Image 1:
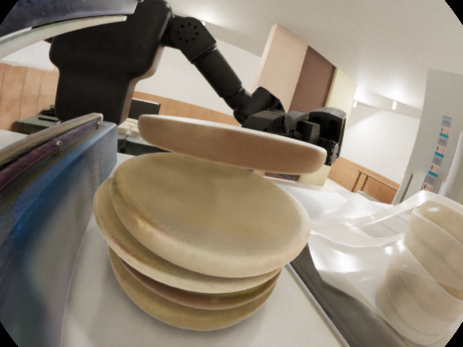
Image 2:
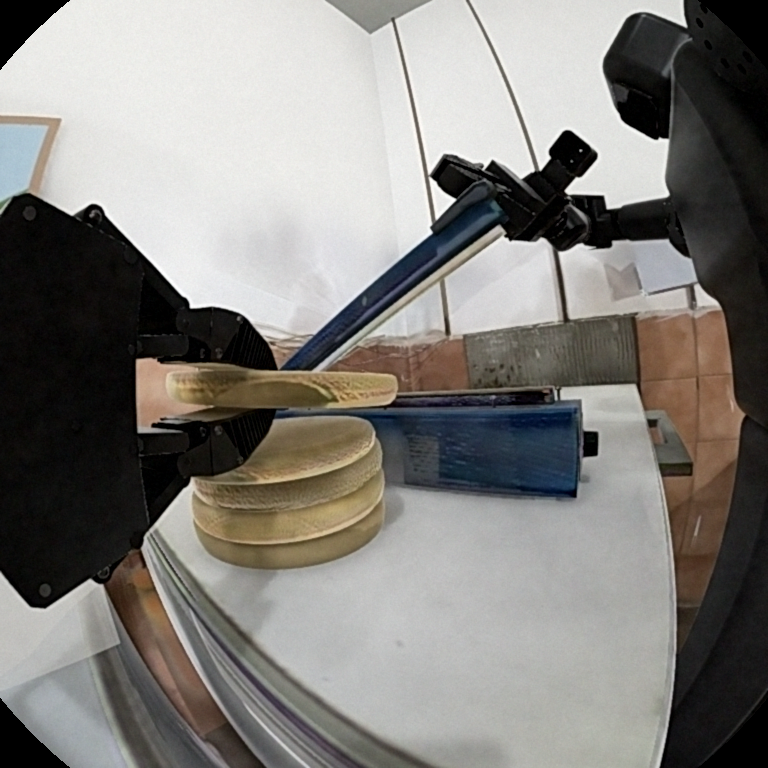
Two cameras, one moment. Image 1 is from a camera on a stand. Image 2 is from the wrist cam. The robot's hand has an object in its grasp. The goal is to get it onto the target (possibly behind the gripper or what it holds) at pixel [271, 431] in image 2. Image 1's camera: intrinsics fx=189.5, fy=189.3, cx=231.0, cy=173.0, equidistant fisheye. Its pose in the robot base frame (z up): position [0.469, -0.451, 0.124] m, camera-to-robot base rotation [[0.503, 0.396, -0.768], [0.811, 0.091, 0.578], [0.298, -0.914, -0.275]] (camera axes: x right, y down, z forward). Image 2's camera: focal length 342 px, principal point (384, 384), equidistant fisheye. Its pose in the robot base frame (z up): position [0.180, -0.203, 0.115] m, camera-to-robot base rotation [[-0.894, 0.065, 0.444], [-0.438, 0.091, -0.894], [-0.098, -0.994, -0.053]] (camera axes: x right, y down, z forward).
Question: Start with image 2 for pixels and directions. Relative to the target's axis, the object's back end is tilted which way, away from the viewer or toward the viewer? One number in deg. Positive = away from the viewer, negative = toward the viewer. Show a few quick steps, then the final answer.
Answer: If it were straight, the object would be seen about 86° from end-on
It's seen about 87° from end-on
Its back end leans 87 - 86 = 1° away from the viewer, so its leading end points toward the viewer
So: +1
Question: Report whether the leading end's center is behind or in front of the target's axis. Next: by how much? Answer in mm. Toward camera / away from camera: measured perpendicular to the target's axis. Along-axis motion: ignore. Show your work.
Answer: Image 2: leading end at (278, 399), target at (271, 431)
Image 1: leading end at (227, 146), target at (219, 184)
Let g be the gap along the axis, d the offset away from image 2's camera, and s the offset to the right in image 2
s ≈ 7.6 mm
In image 2 it looks 20.5 mm out along the axis: 0.99 g + 0.15 d = 20.5
In image 1 it looks 32.0 mm out along the axis: 0.94 g - 0.34 d + 0.06 s = 32.0
Solving: g = 24.5 mm, d = -25.0 mm
So: in front, 25.0 mm
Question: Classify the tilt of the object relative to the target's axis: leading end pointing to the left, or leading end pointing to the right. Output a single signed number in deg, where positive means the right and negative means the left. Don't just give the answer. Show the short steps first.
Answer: Leading end at (278, 399)
10 mm back along its center line: (278, 383)
If it were straight, that would be at (276, 383)
The difference has a component of 1.8 px to the right
At about 1.51 px/mm, that's 1.8 / 1.51 = 1.2 mm
Its back end leans asin(1.2 / 10) = 7° that way, so its leading end points to the left
So: -7
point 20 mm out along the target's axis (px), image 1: (227, 158)
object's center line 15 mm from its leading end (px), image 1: (231, 128)
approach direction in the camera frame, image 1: [-0.30, 0.91, 0.28]
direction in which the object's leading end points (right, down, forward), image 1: [-0.18, 0.95, 0.26]
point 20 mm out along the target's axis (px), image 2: (268, 404)
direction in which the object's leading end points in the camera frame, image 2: [-0.02, 1.00, 0.01]
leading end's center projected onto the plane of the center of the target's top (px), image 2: (283, 436)
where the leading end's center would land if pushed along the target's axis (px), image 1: (219, 173)
